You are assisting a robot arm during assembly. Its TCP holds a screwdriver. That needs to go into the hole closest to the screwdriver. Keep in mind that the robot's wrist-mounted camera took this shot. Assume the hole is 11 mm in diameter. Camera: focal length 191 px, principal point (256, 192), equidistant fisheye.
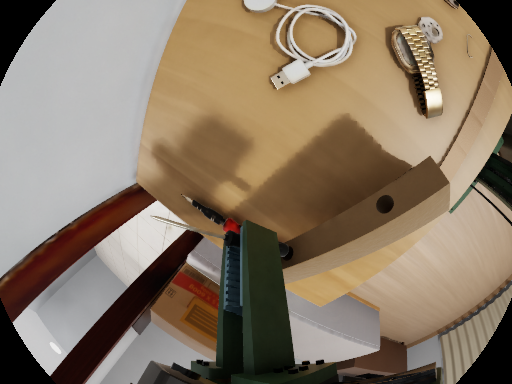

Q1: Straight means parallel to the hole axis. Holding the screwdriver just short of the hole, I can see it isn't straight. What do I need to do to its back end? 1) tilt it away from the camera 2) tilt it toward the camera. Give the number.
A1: 1

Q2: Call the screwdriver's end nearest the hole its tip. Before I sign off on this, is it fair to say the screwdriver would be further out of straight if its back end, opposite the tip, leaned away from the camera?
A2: No

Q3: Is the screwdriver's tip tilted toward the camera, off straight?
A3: No.

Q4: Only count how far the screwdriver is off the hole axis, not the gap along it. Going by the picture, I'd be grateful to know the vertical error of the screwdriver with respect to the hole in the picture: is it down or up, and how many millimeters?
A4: Up, 2 mm

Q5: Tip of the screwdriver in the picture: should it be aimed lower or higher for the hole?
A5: lower
